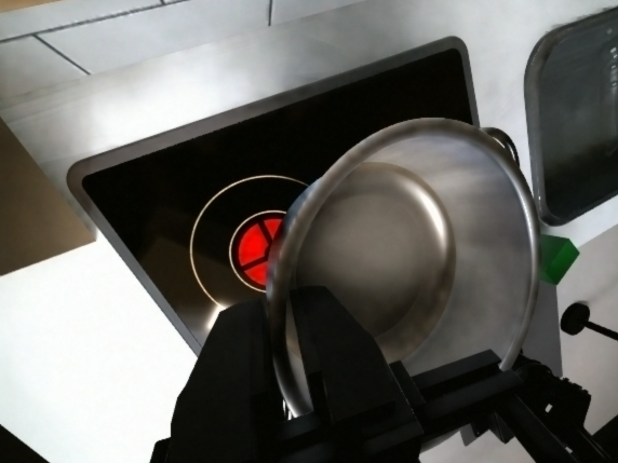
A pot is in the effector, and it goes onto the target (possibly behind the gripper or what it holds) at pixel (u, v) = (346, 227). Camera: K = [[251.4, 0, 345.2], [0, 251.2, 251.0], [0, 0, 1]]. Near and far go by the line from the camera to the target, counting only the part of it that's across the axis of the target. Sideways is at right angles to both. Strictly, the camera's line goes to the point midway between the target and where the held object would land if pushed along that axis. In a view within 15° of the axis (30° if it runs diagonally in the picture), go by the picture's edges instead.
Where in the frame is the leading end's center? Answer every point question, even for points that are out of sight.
[368, 270]
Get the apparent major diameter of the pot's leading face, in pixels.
178 px
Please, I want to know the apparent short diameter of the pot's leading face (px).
151 px
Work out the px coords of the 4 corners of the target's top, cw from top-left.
[74, 178], [459, 44], [495, 254], [239, 398]
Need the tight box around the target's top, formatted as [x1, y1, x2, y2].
[74, 44, 495, 398]
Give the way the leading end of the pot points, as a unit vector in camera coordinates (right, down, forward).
[-0.43, -0.14, 0.89]
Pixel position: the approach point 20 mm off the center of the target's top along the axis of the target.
[355, 231]
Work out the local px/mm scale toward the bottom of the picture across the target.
1.3
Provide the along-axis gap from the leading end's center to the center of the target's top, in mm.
62.1 mm
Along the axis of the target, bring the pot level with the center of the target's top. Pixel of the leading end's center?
[336, 245]
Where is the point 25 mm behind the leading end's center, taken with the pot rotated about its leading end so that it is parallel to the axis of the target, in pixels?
[390, 287]
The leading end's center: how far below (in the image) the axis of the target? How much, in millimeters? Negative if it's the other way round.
+16.1
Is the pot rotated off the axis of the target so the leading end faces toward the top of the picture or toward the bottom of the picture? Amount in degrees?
Down, 8°
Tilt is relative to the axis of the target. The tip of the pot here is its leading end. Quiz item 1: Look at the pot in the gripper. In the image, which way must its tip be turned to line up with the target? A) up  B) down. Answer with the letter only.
A
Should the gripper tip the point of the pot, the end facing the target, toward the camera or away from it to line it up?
Away from it
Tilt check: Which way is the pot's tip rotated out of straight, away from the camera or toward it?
The tip is rotated 4° toward the camera.
